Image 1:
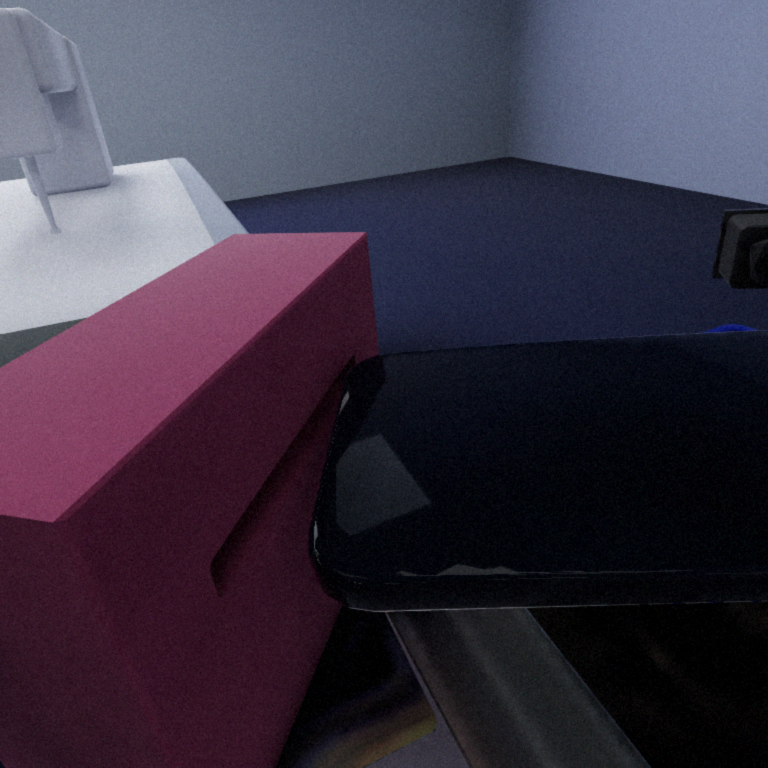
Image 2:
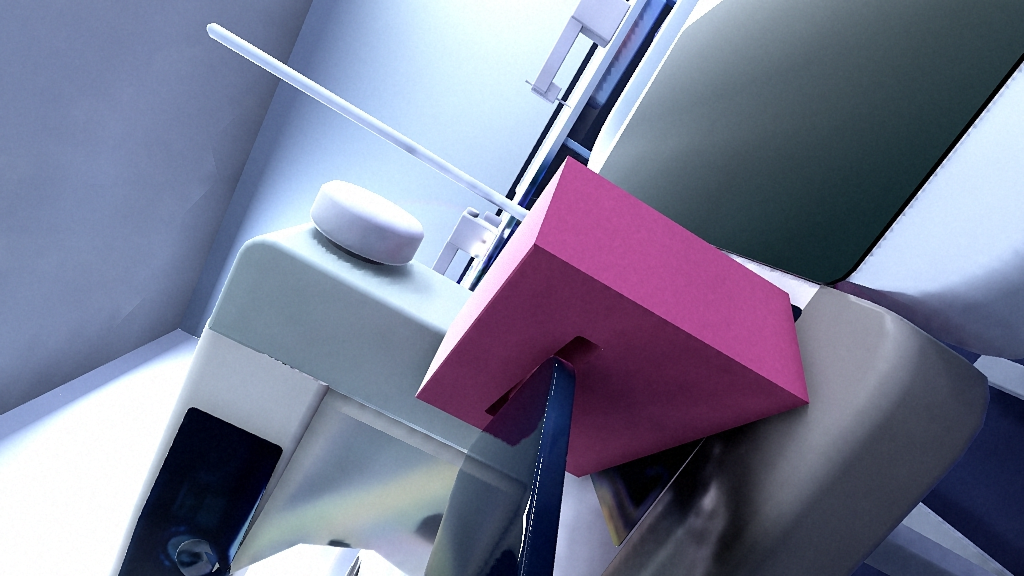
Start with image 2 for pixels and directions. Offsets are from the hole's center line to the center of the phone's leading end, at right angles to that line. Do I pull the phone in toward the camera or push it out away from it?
Pull it in toward the camera, 3 mm.
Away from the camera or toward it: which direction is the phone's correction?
Toward the camera.
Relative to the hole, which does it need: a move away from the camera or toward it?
toward
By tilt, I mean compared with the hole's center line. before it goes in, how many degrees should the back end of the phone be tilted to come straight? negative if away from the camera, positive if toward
-11.8°
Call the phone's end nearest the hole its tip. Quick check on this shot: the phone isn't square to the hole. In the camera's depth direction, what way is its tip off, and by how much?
Away from the camera, 11.8°
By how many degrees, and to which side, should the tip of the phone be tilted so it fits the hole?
3.2° to the right
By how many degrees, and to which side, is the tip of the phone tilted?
3.2° to the left
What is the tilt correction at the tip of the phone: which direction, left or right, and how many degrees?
Right, 3.2°
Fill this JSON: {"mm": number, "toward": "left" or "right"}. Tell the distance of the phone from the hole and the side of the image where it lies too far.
{"mm": 4, "toward": "left"}
